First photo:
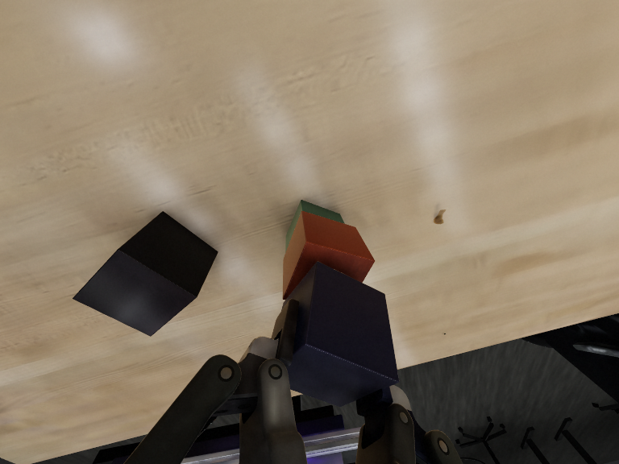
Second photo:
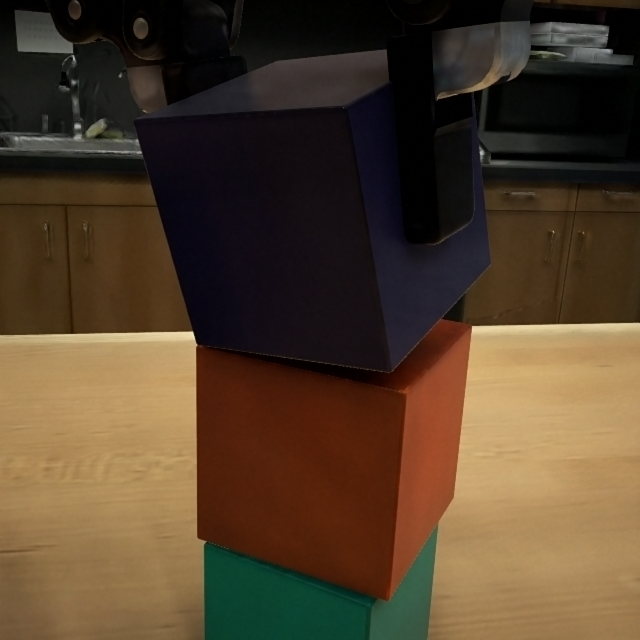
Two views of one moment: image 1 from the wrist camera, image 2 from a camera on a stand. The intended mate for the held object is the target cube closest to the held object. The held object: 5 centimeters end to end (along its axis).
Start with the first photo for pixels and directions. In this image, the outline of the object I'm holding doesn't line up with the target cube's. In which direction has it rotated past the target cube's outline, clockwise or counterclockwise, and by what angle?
Clockwise, 8°.

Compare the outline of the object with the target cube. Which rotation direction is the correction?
Counterclockwise

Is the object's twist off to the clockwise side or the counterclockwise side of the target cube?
clockwise

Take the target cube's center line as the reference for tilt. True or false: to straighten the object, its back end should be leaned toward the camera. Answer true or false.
true

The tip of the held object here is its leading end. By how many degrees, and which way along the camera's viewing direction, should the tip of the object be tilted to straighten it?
6° away from the camera

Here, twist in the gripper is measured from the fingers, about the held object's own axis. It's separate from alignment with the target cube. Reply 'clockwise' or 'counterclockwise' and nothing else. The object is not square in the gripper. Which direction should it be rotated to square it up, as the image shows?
counterclockwise

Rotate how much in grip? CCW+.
+2°

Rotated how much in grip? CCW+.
-2°

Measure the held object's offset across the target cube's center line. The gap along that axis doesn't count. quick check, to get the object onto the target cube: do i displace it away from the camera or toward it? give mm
toward the camera, 6.9 mm

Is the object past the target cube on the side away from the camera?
Yes

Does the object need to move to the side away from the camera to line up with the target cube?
No

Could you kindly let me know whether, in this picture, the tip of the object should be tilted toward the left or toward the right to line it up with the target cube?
The tip should be tilted toward the left.

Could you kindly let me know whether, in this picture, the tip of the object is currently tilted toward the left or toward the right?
The tip is tilted toward the right.
